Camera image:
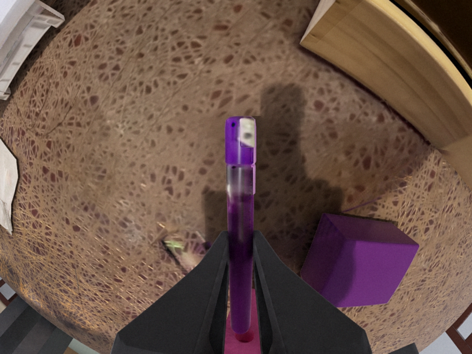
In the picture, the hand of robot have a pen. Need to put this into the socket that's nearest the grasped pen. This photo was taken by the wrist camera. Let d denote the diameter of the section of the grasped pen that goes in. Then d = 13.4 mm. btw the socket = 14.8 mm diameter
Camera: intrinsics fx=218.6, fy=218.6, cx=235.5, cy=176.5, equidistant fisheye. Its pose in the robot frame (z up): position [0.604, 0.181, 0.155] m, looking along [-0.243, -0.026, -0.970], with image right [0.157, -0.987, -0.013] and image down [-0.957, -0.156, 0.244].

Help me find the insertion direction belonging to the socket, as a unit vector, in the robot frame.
[-1.00, -0.09, 0.00]

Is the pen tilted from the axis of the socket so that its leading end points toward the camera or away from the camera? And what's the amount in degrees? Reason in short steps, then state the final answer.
If it were straight, the pen would be seen about 36° from end-on
It's seen about 39° from end-on
Its back end leans 39 - 36 = 3° away from the camera, so its leading end points toward the camera
=> Toward, 3°

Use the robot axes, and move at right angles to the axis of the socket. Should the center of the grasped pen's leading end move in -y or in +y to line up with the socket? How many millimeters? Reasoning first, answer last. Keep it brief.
Move right ≈ 3.7 mm, along [0.09, -0.99, 0.13]
Move away from the camera ≈ 3.1 mm, along [0.01, -0.12, -0.99]
y: 3.7 × -0.99 + 3.1 × -0.12 = -4.0 mm
=> -y, 4.0 mm

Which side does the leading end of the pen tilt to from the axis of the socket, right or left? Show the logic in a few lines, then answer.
Leading end at (240, 328)
50 mm back along its center line: (240, 273)
If it were straight, that would be at (247, 276)
The difference has a component of 7.0 px left
At about 1.79 px/mm, that's 7.0 / 1.79 = 3.9 mm
Its back end leans asin(3.9 / 50) = 4° that way, so its leading end points right
=> Right

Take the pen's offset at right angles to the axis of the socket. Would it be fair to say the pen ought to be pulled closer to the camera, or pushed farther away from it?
pushed

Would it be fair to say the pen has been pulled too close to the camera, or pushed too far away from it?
pulled

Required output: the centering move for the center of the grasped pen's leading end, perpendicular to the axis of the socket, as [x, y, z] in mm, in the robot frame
[0.4, -4.0, -2.6]

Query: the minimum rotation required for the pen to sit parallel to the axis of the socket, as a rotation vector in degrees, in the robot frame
[0, -2, -4]

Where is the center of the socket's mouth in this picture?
(244, 334)

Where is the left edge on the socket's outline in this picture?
(234, 333)

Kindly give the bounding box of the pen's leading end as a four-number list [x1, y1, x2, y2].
[231, 322, 249, 334]

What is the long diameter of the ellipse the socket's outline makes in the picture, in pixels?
20 px

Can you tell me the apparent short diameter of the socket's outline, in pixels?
15 px

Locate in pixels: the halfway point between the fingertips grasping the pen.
(240, 239)

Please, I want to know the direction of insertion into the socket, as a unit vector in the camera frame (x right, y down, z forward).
[-0.06, 0.97, 0.24]

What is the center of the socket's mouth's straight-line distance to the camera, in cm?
17.4 cm

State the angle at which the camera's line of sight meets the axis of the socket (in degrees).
35°

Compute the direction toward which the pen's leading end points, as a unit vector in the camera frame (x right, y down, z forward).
[0.01, 0.98, 0.20]

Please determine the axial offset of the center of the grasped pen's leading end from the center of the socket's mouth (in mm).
12.2 mm

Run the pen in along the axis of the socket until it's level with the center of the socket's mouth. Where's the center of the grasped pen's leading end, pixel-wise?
(239, 337)

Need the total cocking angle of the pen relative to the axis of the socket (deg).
5°
